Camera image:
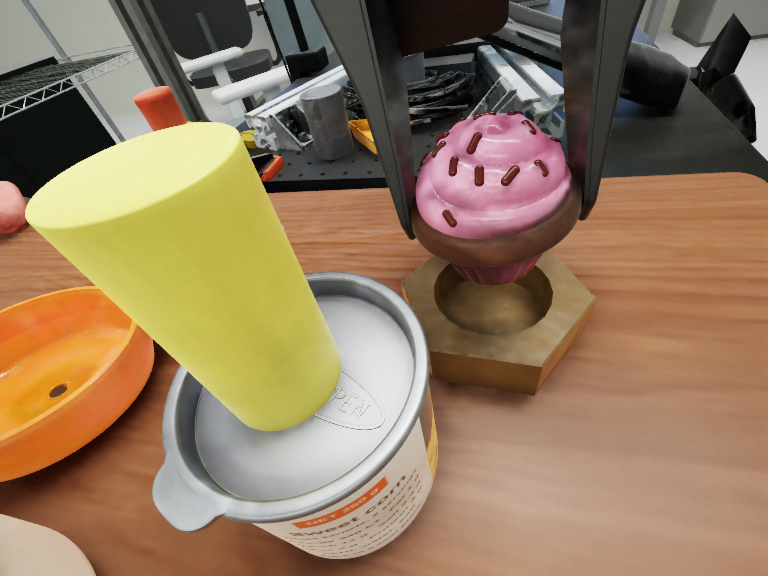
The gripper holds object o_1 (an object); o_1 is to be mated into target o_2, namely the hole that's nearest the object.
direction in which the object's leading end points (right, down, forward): [0.28, 0.63, 0.72]
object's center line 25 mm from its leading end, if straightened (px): (498,196)
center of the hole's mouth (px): (490,288)
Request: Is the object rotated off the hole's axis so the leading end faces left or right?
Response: right
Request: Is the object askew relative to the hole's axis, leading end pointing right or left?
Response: right
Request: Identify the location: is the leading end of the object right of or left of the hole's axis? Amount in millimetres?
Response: 0.4 mm right
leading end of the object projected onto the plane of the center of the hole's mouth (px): (491,289)
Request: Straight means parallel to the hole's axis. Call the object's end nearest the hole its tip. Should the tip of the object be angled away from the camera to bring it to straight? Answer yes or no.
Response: no
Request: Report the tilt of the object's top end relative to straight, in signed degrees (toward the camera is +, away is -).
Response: +4.5°
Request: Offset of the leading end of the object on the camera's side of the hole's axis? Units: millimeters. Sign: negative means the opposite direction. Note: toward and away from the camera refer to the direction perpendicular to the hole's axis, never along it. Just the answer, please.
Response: 0.2
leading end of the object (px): (494,256)
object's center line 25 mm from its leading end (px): (490,201)
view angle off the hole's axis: 43.5°
